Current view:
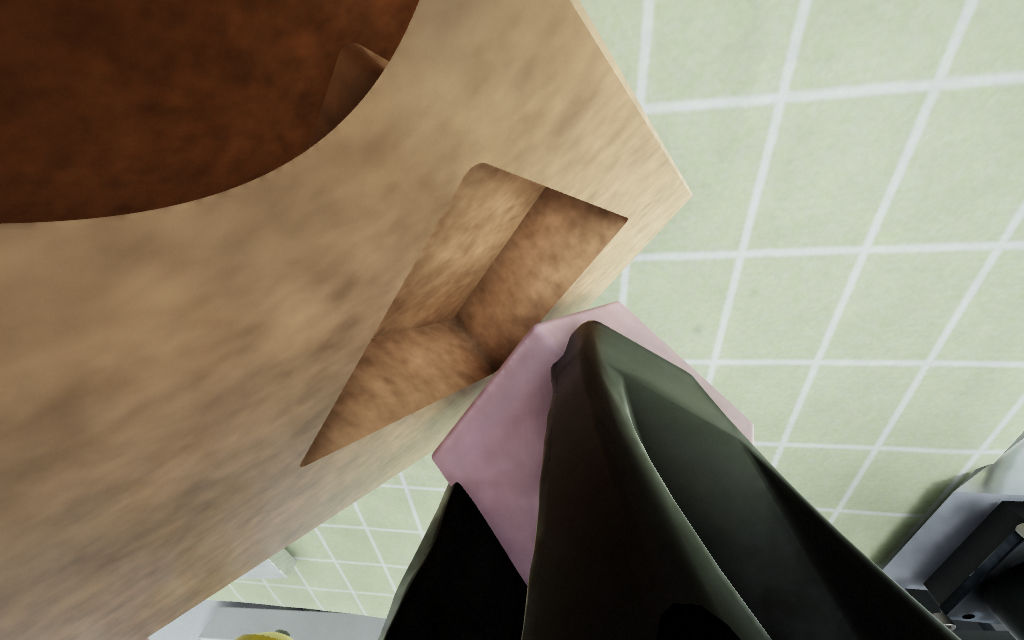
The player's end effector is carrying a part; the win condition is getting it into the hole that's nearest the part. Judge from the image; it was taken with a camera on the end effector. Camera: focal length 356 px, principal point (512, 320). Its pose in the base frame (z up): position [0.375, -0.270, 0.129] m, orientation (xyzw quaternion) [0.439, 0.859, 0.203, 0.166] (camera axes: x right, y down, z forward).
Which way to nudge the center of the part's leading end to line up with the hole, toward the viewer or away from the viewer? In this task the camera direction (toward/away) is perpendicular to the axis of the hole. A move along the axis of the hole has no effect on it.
toward

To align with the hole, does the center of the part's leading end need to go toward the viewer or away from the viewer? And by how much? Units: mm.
toward, 24.4 mm

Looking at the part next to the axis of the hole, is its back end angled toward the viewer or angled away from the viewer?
toward

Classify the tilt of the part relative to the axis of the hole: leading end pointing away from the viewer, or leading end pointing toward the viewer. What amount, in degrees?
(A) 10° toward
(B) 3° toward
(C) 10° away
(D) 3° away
D

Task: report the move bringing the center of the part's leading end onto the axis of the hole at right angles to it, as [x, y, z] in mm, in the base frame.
[-13.0, -10.7, 17.7]

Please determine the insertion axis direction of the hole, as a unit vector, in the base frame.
[0.00, -0.86, -0.52]

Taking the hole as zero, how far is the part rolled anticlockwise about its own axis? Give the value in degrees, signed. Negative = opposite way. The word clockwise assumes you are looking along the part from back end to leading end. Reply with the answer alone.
1

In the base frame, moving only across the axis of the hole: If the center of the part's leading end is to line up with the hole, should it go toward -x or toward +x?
-x

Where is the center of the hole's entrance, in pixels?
(491, 323)

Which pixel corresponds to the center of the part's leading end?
(531, 370)

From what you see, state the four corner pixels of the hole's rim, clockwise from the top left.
(474, 158), (629, 218), (496, 372), (296, 470)

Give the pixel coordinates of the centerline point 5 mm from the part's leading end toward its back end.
(549, 390)

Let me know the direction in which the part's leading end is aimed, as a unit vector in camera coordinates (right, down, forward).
[-0.64, -0.69, 0.33]

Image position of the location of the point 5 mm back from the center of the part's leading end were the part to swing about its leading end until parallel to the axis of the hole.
(549, 390)

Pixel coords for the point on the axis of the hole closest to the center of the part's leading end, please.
(515, 350)

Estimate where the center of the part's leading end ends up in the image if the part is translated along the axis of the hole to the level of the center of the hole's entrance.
(515, 351)

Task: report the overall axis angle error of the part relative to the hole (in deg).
3°
